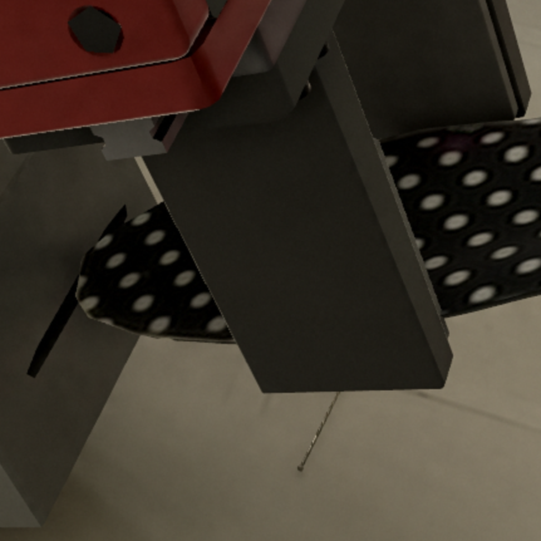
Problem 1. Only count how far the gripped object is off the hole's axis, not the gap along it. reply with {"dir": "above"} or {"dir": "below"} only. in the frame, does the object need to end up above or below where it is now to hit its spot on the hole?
{"dir": "below"}
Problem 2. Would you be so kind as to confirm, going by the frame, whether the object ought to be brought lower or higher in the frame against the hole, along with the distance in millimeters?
Lower, 3.9 mm
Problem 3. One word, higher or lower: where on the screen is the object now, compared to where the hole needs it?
higher
